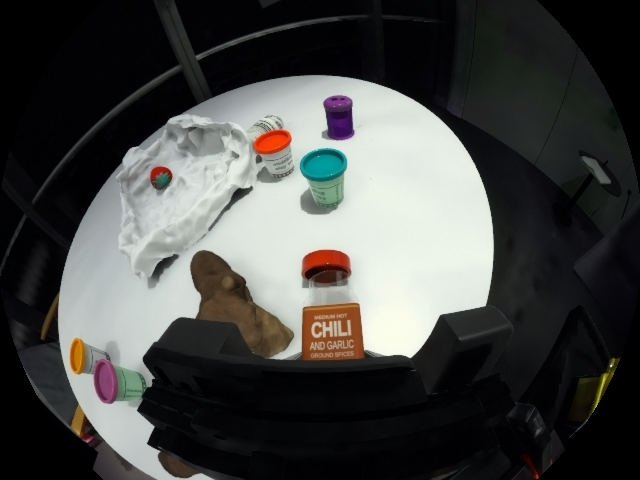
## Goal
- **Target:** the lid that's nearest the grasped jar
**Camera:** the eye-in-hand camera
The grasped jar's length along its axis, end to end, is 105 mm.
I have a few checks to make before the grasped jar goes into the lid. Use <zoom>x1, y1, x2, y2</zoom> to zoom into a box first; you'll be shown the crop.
<zoom>250, 220, 390, 360</zoom>
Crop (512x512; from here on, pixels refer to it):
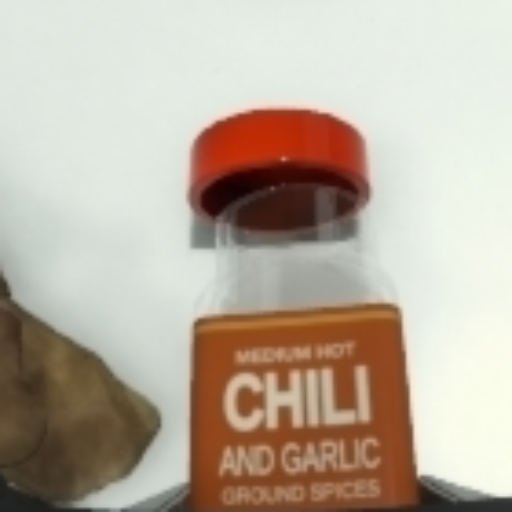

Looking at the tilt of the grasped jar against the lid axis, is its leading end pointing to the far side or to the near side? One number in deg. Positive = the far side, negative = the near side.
+9

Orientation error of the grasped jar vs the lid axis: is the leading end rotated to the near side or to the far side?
far side

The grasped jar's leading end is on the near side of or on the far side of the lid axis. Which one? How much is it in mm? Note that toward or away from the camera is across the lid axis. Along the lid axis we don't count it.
Unclear from this view: somewhere between 2.0 mm to the near side and 8.0 mm to the far side. A closer look or another angle would help.

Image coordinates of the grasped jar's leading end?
(296, 226)

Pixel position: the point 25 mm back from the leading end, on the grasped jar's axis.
(301, 324)

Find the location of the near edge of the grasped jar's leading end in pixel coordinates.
(296, 183)

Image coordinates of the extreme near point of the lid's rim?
(277, 165)

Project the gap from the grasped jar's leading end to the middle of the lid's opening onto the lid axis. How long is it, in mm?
6.9 mm

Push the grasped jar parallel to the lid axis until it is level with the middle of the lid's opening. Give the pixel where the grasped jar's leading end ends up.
(295, 200)

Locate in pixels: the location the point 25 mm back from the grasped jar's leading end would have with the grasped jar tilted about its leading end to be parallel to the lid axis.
(300, 329)

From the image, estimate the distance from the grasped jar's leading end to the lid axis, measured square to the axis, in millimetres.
3.9 mm
